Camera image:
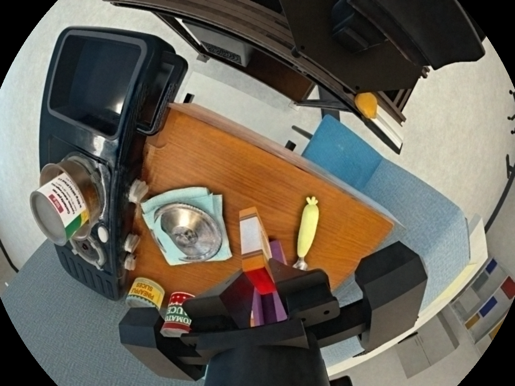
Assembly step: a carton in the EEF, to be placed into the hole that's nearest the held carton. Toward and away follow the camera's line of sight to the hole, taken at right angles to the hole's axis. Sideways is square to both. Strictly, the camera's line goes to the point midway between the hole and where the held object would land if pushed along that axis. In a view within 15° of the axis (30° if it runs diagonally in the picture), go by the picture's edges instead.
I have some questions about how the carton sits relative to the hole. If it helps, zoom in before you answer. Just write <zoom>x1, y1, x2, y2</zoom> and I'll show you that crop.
<zoom>190, 210, 340, 360</zoom>
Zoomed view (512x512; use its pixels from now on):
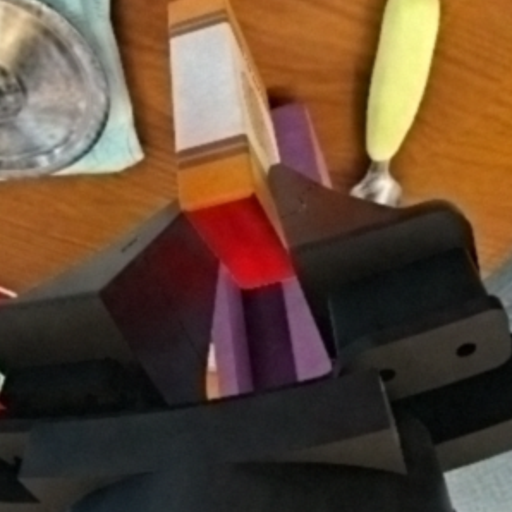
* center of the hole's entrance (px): [255, 299]
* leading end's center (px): [255, 180]
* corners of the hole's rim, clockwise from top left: [217, 211], [268, 199], [301, 399], [240, 409]
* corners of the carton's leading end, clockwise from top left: [217, 101], [265, 87], [303, 277], [242, 291]
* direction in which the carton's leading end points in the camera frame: [0.30, 0.77, 0.57]
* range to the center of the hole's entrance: 22.2 cm
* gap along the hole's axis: 32.2 mm
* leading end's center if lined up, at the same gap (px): [228, 265]
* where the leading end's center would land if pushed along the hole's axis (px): [278, 223]
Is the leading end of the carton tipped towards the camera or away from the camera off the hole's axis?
towards
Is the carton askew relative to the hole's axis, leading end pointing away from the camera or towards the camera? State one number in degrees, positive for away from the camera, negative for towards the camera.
-3
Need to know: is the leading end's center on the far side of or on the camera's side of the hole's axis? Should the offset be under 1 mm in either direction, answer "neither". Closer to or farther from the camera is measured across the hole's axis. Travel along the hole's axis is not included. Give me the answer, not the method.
far side
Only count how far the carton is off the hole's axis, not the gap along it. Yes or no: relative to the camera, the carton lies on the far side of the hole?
Yes
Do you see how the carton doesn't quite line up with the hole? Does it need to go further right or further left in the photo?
It needs to go further left.
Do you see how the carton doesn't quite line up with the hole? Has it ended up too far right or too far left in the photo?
It's ended up too far right.
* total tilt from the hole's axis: 3 degrees
